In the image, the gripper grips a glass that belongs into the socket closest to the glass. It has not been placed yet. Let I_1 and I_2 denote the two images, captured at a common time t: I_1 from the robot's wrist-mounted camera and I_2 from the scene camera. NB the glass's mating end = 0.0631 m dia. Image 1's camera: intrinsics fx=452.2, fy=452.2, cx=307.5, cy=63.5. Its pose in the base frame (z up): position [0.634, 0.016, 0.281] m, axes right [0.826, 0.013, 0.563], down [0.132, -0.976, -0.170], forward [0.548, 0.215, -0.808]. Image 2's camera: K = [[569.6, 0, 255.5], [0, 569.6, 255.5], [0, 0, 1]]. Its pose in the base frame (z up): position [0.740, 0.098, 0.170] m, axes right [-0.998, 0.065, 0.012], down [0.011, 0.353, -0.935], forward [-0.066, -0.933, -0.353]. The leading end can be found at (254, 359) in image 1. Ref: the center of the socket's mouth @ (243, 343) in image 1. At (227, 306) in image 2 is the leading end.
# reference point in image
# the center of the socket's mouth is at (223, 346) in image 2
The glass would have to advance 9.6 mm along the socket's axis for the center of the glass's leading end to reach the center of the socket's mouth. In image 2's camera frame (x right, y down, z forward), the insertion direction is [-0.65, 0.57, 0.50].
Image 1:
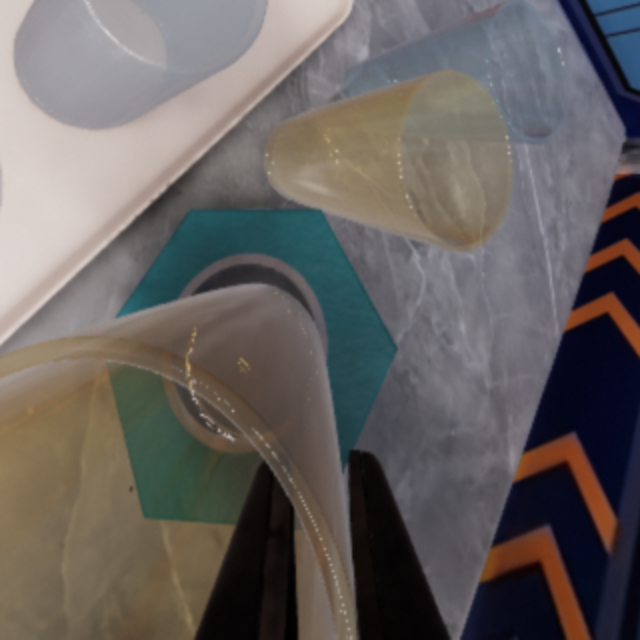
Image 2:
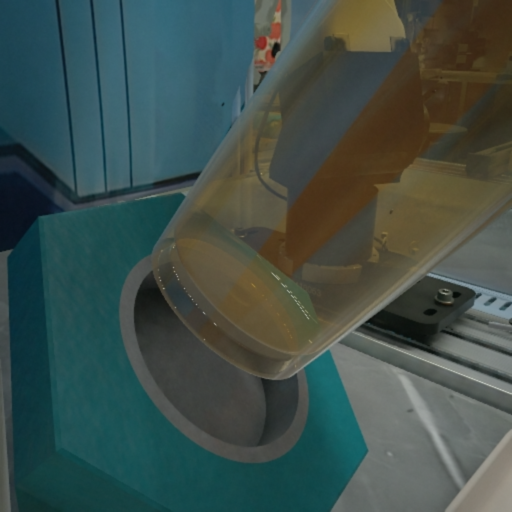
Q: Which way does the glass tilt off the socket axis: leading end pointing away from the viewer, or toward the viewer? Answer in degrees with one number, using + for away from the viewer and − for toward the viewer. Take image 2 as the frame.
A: -11
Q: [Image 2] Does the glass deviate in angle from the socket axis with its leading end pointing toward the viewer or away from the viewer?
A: toward
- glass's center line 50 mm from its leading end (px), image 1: (223, 410)
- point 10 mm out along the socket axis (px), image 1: (238, 344)
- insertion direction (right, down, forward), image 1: [0.11, 0.50, 0.86]
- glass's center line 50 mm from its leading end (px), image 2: (335, 190)
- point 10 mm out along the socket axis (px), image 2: (243, 330)
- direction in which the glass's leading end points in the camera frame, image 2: [-0.64, 0.70, 0.31]
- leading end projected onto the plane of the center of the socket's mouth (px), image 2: (208, 322)
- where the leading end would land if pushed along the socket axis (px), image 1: (258, 358)
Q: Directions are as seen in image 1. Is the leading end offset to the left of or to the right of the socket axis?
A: right
